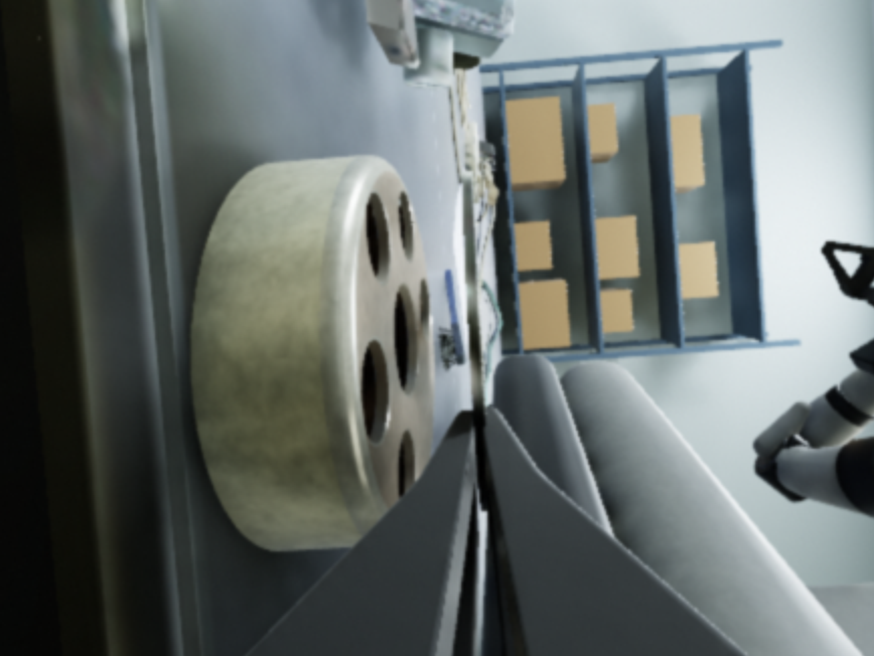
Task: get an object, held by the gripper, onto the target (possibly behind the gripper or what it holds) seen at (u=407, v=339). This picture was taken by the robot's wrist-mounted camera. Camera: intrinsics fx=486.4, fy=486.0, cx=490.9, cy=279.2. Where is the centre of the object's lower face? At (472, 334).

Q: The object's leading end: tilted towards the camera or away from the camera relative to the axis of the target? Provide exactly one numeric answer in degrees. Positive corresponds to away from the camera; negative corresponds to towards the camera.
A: -3.1
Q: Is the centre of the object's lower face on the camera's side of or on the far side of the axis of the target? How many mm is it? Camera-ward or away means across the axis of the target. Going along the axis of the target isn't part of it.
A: Hard to tell from this view: probably between 9 mm to the camera's side and 3 mm to the far side. A closer look or another angle would help.
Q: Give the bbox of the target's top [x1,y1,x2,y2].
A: [351, 161, 435, 534]
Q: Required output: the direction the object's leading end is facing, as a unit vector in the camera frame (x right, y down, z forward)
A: [-1.00, 0.06, -0.03]
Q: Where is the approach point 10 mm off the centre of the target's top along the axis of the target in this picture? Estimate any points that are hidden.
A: (442, 336)
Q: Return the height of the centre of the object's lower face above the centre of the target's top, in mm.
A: 19 mm
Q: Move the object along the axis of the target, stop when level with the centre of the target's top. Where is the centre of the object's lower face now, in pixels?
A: (407, 339)
